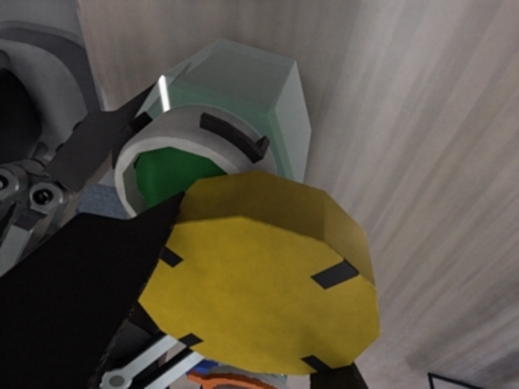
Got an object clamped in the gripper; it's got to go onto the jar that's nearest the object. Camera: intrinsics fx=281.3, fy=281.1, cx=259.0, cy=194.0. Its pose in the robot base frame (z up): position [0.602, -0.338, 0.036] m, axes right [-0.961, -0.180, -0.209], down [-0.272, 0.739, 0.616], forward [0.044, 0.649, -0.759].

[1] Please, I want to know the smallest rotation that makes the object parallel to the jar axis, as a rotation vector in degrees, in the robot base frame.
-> [-4, 1, 0]
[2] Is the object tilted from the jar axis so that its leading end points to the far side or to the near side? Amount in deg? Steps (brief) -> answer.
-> Leading end at (261, 260)
10 mm back along its center line: (254, 288)
If it were straight, that would be at (253, 289)
The difference has a component of 1.5 px to the near side
At about 2.06 px/mm, that's 1.5 / 2.06 = 0.7 mm
Its rear end leans asin(0.7 / 10) = 4° that way, so its leading end points to the far side
Answer: Far side, 4°
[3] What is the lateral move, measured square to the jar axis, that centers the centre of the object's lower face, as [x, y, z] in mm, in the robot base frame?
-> [24.8, -11.0, 0.0]
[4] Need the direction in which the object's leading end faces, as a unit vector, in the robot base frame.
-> [0.01, 0.07, -1.00]
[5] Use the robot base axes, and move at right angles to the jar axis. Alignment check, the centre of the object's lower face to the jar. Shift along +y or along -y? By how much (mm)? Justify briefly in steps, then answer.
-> Move right ≈ -26.2 mm, along [-0.99, 0.16, 0.00]
Move to the far side ≈ -7.0 mm, along [0.16, 0.99, 0.00]
y: -26.2 × 0.16 + -7.0 × 0.99 = -11.1 mm
Answer: -y, 11.1 mm
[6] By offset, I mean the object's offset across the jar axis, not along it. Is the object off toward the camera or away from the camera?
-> away from the camera
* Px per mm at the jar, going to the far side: 2.4
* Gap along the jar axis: 2.4 mm
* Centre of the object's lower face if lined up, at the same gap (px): (183, 212)
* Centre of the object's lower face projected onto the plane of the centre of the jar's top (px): (262, 254)
